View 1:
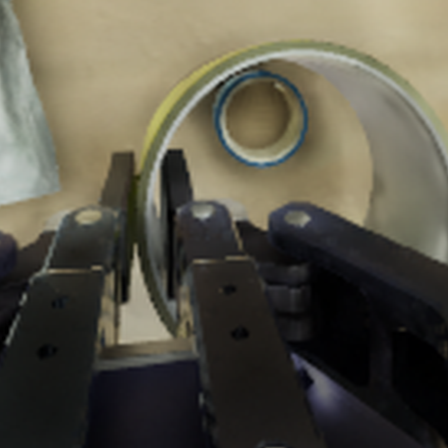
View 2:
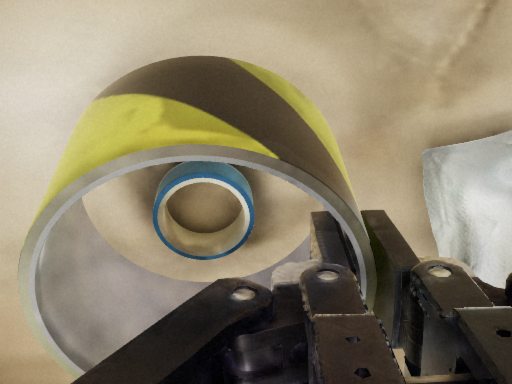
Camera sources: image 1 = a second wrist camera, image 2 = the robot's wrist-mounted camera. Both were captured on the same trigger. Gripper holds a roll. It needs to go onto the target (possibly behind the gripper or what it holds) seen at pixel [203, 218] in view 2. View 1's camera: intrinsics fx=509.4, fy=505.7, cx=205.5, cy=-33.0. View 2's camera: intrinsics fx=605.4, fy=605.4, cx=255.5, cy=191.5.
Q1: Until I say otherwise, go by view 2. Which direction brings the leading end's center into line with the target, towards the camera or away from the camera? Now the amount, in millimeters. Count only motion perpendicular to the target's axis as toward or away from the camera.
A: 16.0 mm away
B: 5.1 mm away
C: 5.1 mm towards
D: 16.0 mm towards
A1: A

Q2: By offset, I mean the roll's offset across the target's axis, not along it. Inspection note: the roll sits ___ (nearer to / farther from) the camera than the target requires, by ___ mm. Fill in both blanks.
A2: Nearer to, 16.0 mm

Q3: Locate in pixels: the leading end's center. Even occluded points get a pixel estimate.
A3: [205, 186]

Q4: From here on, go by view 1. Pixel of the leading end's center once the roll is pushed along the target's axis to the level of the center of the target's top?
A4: [260, 164]

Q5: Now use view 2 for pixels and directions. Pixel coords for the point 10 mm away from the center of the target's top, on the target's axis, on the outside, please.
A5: [203, 234]

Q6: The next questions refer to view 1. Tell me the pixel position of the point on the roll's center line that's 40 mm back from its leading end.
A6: [294, 199]

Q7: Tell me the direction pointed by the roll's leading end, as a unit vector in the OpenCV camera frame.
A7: [-0.10, 0.19, 0.98]

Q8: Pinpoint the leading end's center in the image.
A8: [264, 169]

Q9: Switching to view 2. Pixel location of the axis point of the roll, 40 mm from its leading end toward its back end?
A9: [202, 268]

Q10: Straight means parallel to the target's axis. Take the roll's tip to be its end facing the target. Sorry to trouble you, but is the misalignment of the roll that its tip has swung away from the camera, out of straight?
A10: No

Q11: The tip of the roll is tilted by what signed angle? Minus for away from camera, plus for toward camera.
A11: +4°

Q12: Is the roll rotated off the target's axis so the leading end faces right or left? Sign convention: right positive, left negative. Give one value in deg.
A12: 0

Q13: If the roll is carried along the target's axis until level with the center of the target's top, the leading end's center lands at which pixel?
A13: [205, 176]

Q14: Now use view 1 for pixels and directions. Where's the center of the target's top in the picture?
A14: [262, 119]

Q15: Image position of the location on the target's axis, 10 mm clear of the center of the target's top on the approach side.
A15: [268, 124]
